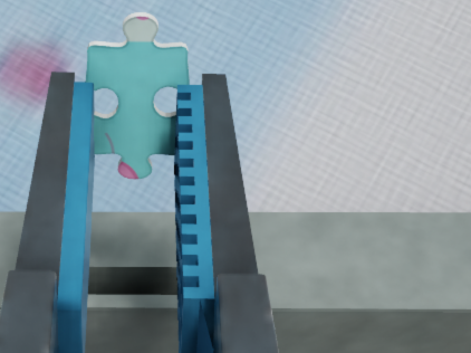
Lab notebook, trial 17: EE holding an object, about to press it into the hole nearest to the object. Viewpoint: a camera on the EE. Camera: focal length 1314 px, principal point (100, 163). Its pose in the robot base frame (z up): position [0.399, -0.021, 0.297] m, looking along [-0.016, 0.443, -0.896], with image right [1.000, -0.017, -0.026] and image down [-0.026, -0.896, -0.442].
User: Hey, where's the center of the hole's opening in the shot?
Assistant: (131, 280)

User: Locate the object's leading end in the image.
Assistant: (134, 177)

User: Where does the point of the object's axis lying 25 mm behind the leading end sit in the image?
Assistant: (137, 39)

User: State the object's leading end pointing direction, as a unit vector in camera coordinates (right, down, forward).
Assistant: [0.00, 0.83, 0.56]

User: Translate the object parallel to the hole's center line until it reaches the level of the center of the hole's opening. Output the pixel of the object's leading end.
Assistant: (135, 300)

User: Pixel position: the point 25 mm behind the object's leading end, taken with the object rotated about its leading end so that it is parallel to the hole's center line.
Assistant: (133, 47)

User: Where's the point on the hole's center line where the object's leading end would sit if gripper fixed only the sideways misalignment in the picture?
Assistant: (129, 157)

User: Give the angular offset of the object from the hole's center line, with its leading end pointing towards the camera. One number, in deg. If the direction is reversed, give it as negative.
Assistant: 5

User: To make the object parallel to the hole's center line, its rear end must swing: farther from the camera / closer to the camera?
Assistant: closer

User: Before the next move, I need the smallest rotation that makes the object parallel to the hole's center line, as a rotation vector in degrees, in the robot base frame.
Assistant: [5, -1, 1]

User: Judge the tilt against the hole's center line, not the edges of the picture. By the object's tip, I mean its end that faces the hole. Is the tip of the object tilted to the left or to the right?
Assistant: The tip is tilted to the left.

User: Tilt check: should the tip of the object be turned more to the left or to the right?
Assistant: right

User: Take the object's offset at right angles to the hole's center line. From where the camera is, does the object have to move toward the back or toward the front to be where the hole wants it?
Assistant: back

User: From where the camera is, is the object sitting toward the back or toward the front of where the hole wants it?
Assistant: front

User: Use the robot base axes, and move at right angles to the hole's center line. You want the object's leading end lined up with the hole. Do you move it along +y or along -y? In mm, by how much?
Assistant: +y, 4.5 mm

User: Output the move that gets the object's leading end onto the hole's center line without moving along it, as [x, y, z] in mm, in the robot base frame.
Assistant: [-0.7, 4.5, -2.1]

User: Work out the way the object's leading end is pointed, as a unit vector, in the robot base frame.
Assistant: [-0.03, -0.49, -0.87]
